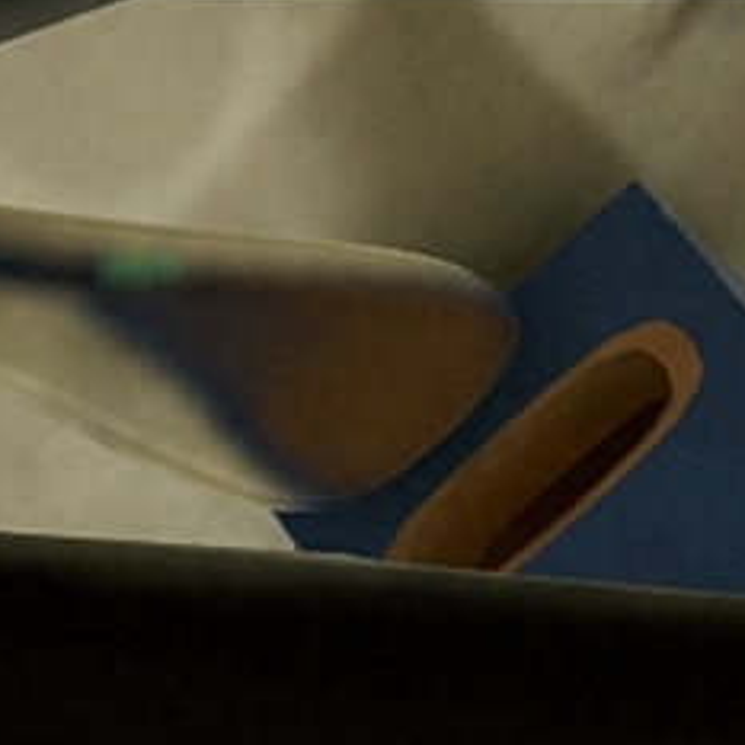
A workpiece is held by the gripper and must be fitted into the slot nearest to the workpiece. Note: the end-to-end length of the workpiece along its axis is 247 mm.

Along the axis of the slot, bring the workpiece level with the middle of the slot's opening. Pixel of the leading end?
(455,416)
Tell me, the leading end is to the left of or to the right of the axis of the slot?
Left
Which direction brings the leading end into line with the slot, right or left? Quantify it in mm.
7 mm right
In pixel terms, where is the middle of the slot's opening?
(539,471)
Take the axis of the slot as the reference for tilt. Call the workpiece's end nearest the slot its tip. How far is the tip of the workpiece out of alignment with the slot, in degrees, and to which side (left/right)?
2 degrees, right
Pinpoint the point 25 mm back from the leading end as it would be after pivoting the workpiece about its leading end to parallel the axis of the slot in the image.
(318,326)
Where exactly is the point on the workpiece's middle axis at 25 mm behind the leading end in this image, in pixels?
(310,375)
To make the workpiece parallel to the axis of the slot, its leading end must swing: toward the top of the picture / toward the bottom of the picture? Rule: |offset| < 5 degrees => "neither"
Down
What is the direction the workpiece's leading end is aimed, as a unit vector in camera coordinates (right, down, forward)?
[0.42, 0.29, 0.86]
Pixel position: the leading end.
(442,407)
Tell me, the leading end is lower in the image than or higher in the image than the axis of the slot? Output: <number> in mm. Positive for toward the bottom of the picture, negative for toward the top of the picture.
-5
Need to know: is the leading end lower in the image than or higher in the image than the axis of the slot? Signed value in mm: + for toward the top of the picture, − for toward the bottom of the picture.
5
